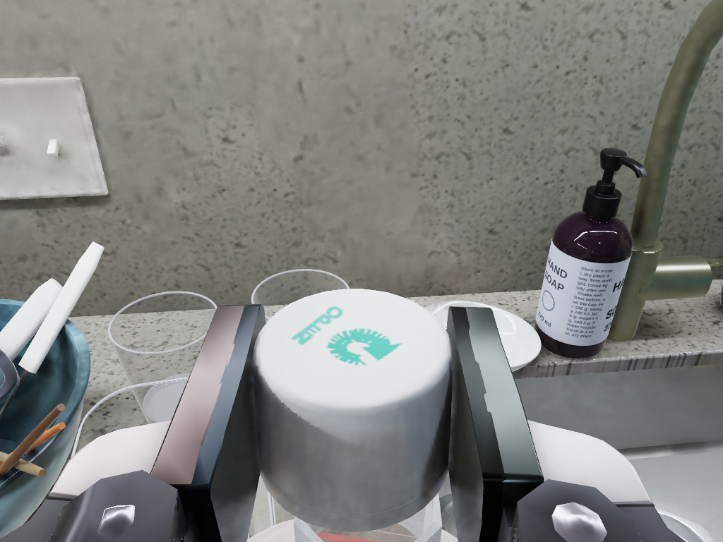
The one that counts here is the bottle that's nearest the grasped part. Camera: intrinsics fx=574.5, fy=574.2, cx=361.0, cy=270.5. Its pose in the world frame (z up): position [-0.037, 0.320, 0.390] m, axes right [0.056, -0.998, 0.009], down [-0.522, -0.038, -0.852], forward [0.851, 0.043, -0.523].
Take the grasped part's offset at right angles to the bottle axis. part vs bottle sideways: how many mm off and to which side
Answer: 3 mm, left

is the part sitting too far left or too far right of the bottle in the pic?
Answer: too far left
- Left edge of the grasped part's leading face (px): [259, 446]
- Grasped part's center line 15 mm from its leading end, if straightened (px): [354, 380]
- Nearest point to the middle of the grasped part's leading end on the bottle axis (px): [369, 456]

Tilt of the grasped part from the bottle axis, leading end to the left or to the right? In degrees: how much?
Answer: 1° right

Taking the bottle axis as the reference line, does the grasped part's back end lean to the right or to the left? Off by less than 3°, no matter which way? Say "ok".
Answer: ok

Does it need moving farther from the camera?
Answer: No.

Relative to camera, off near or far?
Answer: Far

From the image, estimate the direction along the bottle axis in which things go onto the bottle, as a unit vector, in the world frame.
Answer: [0.00, 0.00, -1.00]
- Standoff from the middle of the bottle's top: 11 mm
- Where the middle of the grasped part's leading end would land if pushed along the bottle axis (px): [354, 488]
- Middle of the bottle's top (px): [368, 498]

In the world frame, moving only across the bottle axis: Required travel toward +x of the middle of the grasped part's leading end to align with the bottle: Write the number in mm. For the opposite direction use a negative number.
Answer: -2

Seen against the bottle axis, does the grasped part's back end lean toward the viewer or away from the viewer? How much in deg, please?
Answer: 0°
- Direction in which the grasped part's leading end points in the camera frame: [0.00, 0.86, 0.52]

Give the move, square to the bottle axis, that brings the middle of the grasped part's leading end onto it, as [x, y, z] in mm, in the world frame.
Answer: [-1.8, -2.6, 0.0]

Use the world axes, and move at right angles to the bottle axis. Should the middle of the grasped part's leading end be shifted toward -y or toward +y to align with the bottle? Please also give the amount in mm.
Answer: 3 mm -y
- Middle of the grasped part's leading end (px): [354, 447]
